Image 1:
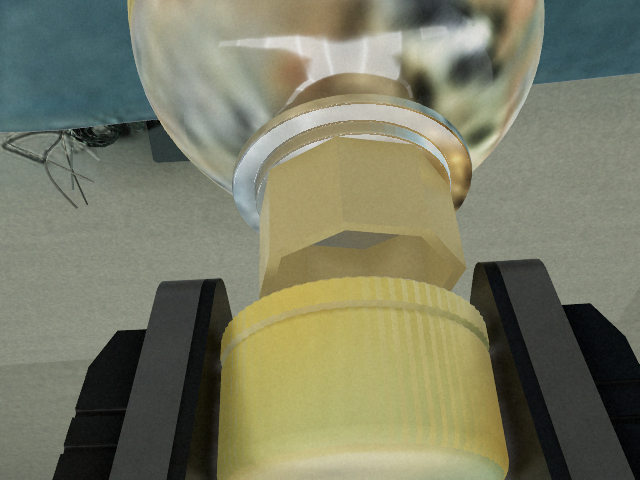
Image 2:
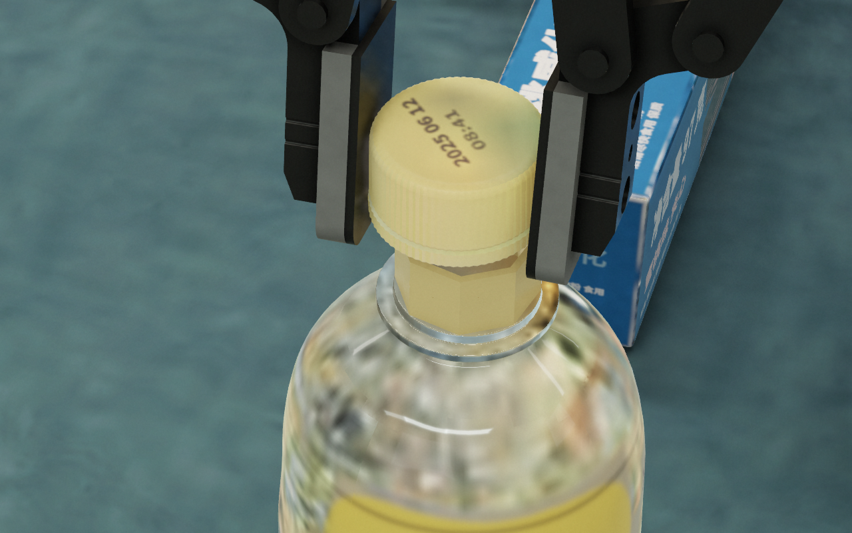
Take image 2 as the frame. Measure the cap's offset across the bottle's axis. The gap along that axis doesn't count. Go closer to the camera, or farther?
Farther.
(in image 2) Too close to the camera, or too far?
Too close.
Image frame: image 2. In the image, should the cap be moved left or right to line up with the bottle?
Right
